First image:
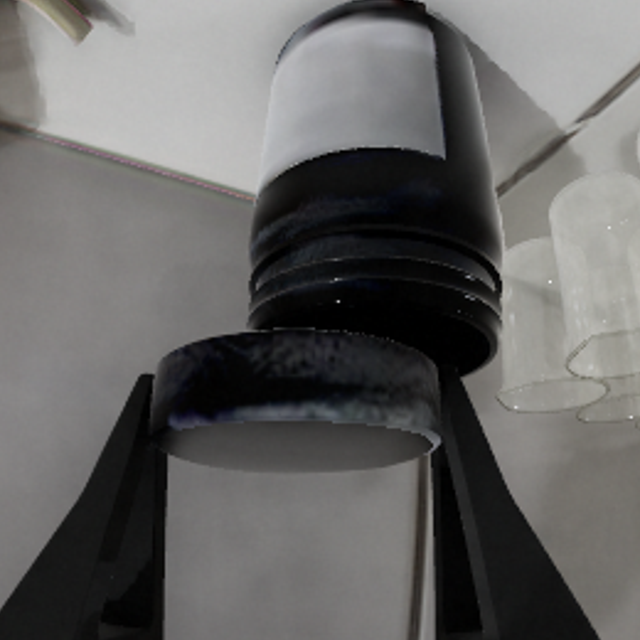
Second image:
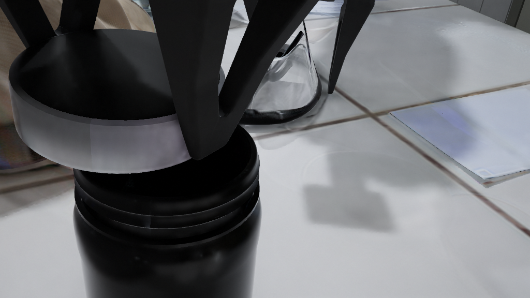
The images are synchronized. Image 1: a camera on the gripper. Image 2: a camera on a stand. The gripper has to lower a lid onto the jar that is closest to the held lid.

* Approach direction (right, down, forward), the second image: [-0.08, 0.84, 0.53]
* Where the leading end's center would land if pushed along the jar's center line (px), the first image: (298, 356)
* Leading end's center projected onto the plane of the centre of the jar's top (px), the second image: (124, 131)
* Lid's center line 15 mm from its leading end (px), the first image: (295, 446)
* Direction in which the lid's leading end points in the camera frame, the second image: [-0.14, 0.81, 0.57]
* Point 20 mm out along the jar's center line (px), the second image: (167, 91)
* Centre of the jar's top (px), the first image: (374, 355)
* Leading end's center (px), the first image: (295, 382)
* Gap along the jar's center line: 7 mm
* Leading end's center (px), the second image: (123, 113)
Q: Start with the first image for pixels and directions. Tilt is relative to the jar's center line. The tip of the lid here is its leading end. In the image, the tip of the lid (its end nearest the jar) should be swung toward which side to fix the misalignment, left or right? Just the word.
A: right
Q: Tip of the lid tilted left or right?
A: Left
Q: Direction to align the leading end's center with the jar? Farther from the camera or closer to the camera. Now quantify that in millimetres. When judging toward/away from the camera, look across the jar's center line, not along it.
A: Closer, 3 mm
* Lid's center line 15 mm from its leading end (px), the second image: (122, 73)
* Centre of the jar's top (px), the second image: (168, 146)
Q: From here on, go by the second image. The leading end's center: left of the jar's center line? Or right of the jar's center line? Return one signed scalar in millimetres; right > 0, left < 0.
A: -14
